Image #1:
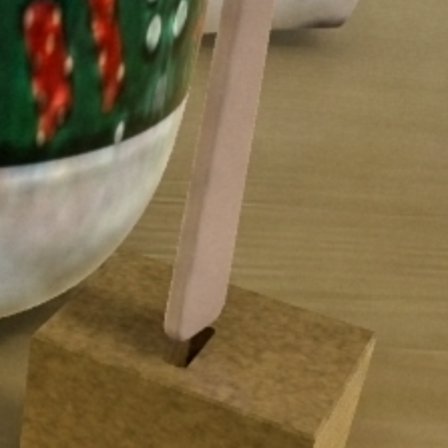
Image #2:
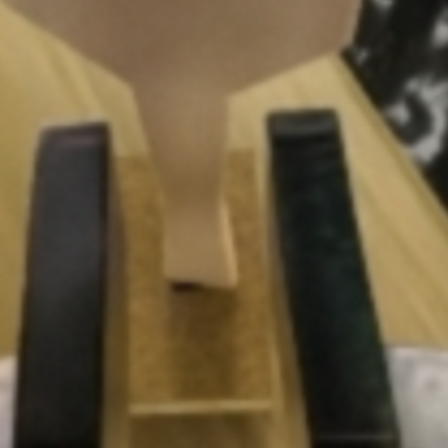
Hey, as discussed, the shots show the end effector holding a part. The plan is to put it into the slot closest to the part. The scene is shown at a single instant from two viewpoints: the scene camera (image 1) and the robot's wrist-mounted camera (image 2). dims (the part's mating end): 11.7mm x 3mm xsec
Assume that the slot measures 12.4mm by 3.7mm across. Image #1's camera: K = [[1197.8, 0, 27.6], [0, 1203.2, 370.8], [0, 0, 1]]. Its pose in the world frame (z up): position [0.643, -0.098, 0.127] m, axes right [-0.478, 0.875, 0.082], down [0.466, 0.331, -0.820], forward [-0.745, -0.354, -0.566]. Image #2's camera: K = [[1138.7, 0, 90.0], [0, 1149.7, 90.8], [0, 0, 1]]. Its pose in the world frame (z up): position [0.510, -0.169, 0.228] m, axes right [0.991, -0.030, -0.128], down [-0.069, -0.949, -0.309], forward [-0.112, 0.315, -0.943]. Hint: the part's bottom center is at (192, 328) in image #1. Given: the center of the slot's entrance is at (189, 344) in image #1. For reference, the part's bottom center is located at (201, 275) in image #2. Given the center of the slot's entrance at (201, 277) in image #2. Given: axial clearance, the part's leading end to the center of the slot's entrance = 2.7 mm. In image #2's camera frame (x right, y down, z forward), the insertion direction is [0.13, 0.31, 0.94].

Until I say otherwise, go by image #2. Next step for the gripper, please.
Roll the part 12° counterclockwise, as seen from its upper end. Then guide it straight in.
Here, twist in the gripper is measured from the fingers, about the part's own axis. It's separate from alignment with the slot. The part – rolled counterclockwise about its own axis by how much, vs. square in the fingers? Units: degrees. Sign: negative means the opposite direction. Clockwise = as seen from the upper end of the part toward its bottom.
-12
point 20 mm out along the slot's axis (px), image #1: (214, 217)
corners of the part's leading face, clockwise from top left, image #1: (161, 339), (204, 310), (222, 318), (178, 348)
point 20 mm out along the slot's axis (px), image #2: (196, 256)
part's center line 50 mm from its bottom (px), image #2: (195, 214)
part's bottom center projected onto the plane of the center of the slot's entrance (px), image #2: (202, 278)
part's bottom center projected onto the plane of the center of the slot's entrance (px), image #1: (189, 344)
